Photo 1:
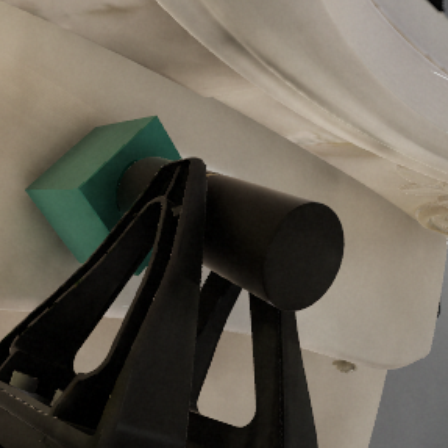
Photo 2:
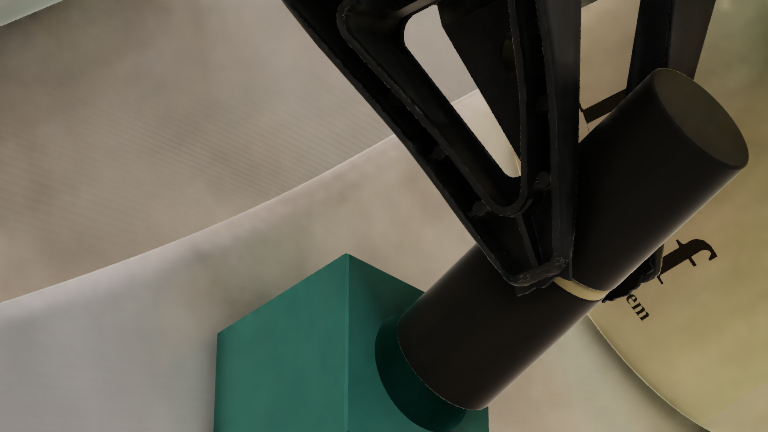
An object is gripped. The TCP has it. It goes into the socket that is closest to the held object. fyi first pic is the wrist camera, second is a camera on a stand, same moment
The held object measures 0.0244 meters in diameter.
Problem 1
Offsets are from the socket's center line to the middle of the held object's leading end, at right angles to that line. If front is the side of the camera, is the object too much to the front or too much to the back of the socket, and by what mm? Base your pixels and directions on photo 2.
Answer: Too much to the back, 1.7 mm.
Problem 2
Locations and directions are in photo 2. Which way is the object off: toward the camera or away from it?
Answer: Away from the camera, 1.7 mm.
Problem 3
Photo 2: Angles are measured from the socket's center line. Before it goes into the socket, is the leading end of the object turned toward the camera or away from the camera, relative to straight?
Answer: toward
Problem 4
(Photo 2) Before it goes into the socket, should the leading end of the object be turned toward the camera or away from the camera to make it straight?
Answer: away
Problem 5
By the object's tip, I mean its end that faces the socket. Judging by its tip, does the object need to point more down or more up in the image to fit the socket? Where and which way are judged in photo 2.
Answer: up
